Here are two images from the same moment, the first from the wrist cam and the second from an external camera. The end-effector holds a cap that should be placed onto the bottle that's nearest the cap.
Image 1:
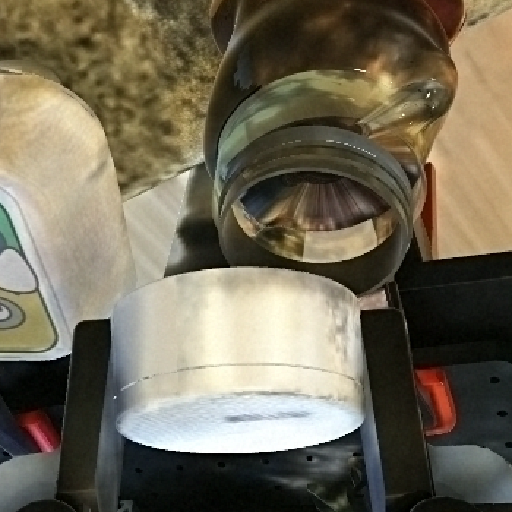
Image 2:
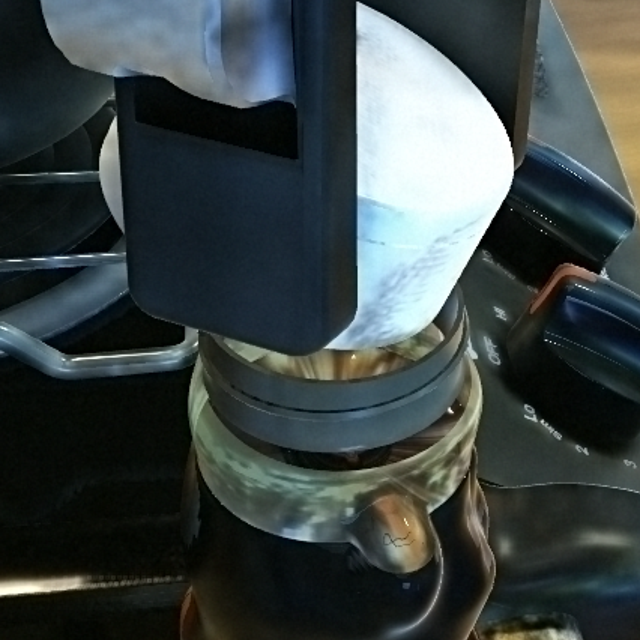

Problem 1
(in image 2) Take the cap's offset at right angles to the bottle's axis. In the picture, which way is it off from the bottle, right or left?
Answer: left
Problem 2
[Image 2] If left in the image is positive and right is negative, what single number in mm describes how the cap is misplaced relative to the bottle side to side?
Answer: +5.9 mm
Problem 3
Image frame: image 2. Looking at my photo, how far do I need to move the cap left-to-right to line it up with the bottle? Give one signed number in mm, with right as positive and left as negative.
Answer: +5.9 mm
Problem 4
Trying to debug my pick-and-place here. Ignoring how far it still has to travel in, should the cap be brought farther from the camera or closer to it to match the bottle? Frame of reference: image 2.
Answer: Farther
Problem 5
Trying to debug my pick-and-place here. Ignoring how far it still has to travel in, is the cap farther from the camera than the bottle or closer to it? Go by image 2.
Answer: Closer
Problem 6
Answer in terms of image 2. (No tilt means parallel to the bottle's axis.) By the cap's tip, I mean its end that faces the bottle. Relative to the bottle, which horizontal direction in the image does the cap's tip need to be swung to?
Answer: Right
